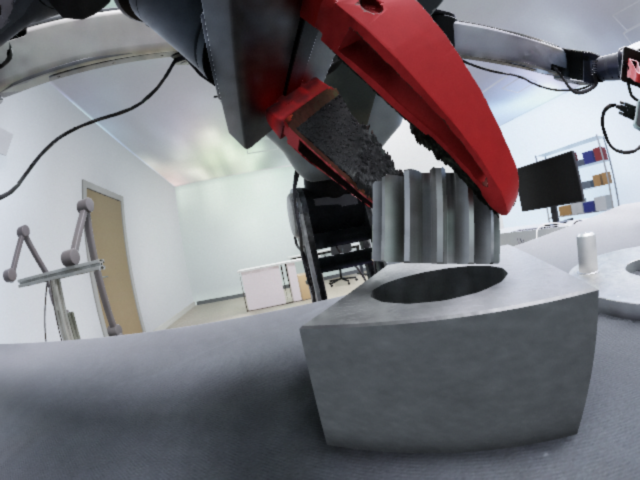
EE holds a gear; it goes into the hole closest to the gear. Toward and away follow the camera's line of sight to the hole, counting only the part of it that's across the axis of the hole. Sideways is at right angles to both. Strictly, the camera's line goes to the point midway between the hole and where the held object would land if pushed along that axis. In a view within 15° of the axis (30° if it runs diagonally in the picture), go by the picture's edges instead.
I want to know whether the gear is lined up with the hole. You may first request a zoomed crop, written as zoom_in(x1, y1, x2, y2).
zoom_in(330, 120, 550, 340)
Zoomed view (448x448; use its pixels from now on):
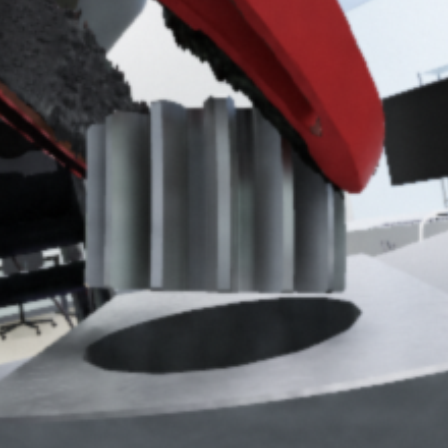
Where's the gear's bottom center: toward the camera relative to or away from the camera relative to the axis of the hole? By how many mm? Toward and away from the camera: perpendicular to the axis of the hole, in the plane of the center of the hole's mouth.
toward, 0.3 mm
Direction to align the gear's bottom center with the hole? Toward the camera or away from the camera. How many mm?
away, 0.3 mm
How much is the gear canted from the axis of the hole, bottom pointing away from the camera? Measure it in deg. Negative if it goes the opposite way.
-7
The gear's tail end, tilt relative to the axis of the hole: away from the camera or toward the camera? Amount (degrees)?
away, 7 degrees
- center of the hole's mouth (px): (221, 329)
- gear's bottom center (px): (214, 289)
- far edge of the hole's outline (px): (218, 305)
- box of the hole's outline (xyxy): [83, 296, 361, 373]
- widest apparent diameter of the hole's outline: 282 px
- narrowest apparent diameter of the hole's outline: 63 px
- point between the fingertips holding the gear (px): (240, 196)
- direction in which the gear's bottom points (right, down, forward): [-0.03, 1.00, -0.05]
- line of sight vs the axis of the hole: 78 degrees
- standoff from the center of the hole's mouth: 6.6 mm
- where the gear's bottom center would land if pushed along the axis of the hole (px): (220, 329)
